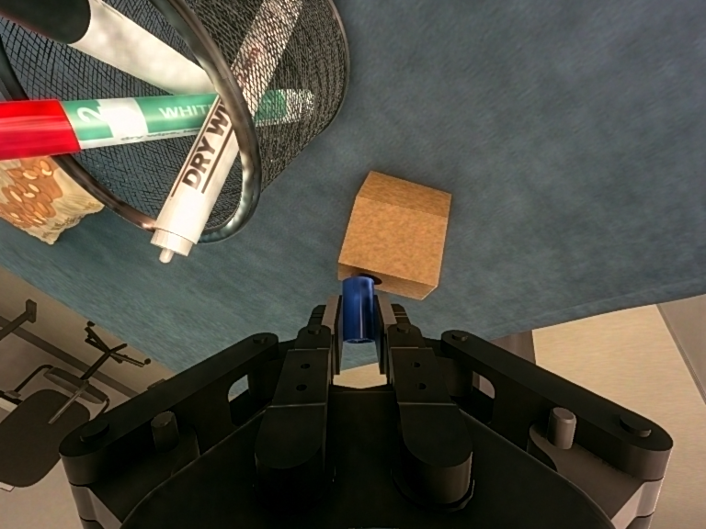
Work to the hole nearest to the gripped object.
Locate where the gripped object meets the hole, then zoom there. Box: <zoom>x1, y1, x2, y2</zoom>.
<zoom>300, 250, 420, 370</zoom>
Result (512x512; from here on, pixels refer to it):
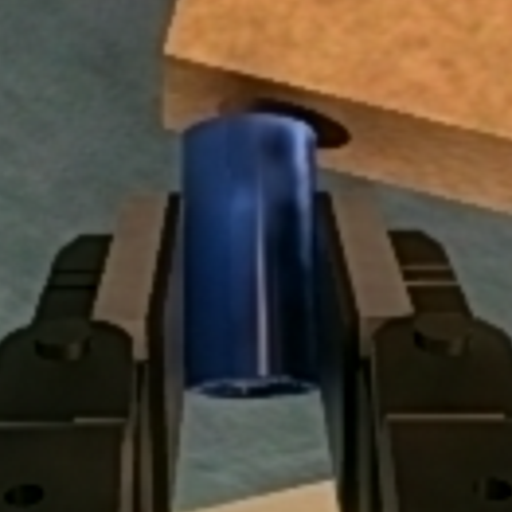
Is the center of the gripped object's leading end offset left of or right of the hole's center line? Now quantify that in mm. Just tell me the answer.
Left, 4.0 mm
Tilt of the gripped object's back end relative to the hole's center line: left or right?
Right
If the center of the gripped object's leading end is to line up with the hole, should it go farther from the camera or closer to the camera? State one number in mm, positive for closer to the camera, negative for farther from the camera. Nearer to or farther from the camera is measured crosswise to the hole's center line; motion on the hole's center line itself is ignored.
-5.8
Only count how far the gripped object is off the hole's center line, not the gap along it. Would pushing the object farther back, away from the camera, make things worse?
No
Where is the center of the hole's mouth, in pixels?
x=282, y=124
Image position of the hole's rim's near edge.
x=288, y=102
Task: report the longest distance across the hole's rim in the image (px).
139 px
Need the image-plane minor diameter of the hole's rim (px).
43 px
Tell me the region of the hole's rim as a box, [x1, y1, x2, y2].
[215, 96, 350, 149]
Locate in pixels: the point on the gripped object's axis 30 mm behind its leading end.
x=253, y=388
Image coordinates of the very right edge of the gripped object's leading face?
x=313, y=134
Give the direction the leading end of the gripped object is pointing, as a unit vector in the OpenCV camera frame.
[-0.02, -0.93, 0.36]
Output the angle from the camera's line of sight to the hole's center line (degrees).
72 degrees
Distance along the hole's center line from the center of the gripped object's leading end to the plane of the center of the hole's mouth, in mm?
4.3 mm
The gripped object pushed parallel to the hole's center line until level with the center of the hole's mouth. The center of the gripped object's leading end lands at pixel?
x=254, y=102
